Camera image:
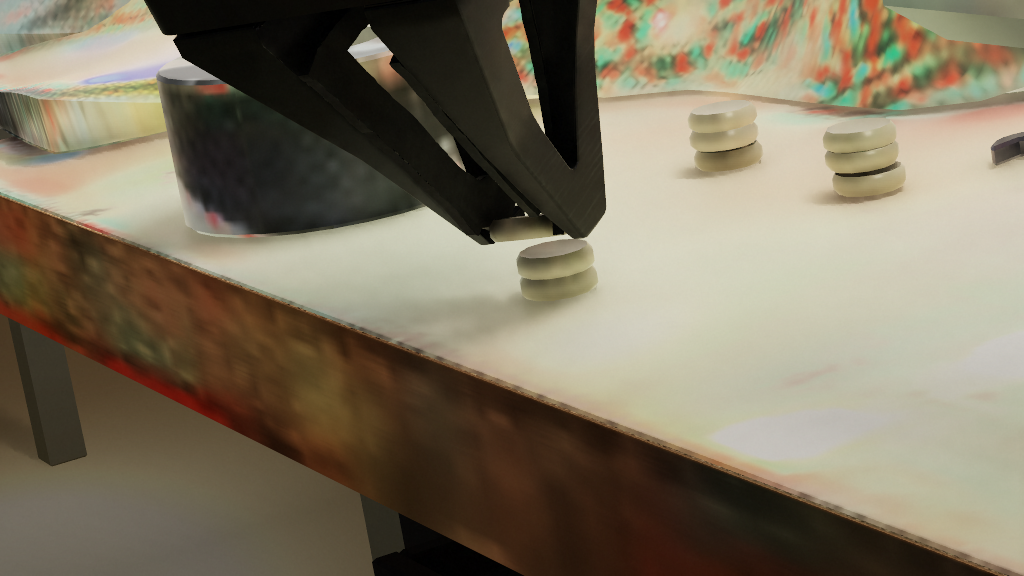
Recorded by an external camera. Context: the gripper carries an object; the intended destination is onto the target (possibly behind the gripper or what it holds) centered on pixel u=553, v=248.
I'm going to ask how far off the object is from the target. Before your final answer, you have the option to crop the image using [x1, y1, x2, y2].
[460, 120, 640, 300]
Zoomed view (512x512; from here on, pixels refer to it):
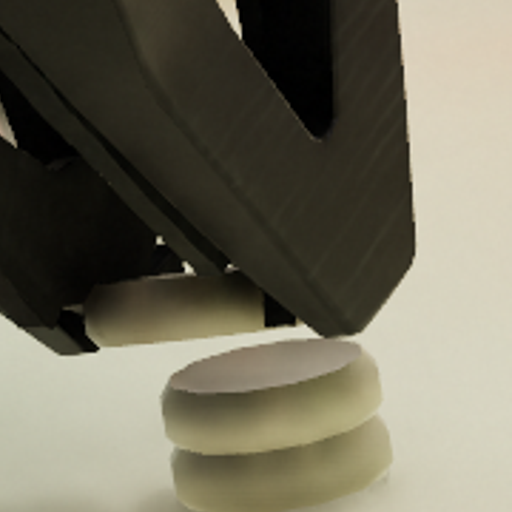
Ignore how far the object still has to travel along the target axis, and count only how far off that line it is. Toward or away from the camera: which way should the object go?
Away from the camera
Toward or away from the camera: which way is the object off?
Toward the camera
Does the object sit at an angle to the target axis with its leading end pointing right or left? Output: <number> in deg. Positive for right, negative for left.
-3
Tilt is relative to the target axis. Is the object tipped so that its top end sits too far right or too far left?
right
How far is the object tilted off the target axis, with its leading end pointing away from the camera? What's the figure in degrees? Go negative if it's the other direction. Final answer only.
-11
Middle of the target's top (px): (266, 365)
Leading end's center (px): (202, 336)
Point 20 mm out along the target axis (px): (220, 97)
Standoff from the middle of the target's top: 4.4 mm
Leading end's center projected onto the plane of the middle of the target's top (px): (212, 394)
